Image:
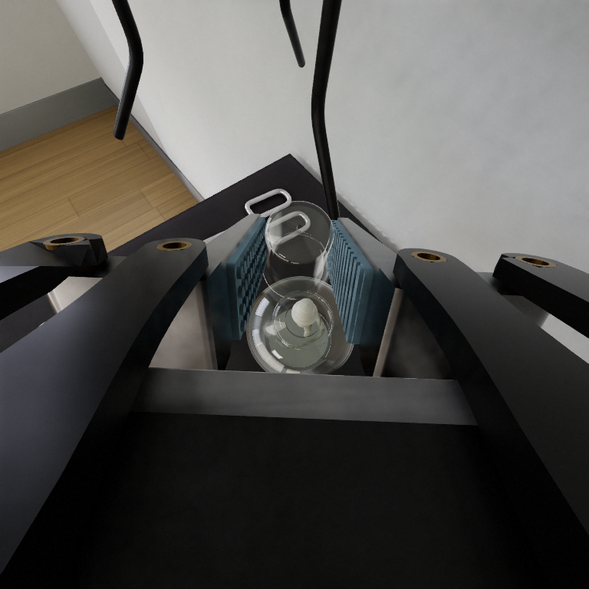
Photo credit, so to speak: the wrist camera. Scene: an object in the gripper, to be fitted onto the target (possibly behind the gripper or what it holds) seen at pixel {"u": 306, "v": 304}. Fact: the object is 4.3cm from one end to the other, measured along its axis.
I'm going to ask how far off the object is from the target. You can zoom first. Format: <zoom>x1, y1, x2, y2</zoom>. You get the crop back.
<zoom>220, 210, 350, 340</zoom>
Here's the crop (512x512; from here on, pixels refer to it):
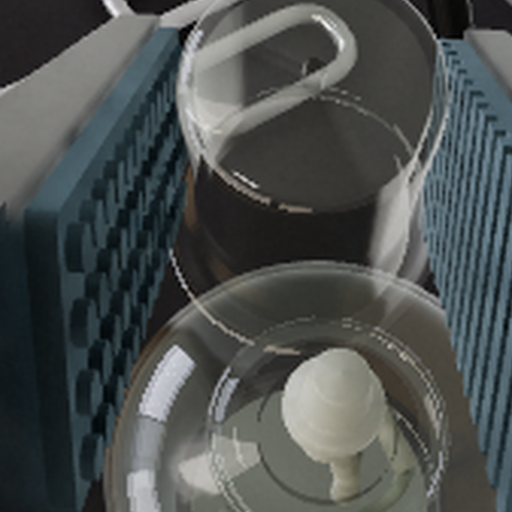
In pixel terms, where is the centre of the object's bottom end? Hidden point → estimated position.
(303, 222)
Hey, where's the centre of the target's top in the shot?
(342, 373)
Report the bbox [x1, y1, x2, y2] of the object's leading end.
[167, 95, 438, 356]
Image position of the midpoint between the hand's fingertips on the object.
(308, 133)
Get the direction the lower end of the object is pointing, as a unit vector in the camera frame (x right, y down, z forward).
[-0.01, 0.19, 0.98]
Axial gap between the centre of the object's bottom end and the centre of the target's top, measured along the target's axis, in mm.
35.2 mm
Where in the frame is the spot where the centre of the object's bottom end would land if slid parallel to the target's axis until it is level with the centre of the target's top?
(293, 322)
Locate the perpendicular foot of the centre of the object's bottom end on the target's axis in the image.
(364, 285)
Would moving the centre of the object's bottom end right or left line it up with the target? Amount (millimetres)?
Right, 9.0 mm
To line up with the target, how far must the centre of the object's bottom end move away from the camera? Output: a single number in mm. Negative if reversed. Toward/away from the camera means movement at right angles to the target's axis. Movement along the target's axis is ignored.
-7.2
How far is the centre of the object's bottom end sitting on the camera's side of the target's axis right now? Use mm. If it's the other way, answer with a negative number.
-7.2
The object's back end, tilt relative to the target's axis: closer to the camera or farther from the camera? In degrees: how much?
Closer, 9.4 degrees
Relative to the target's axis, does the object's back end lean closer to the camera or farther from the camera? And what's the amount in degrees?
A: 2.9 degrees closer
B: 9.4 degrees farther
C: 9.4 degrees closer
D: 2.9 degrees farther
C
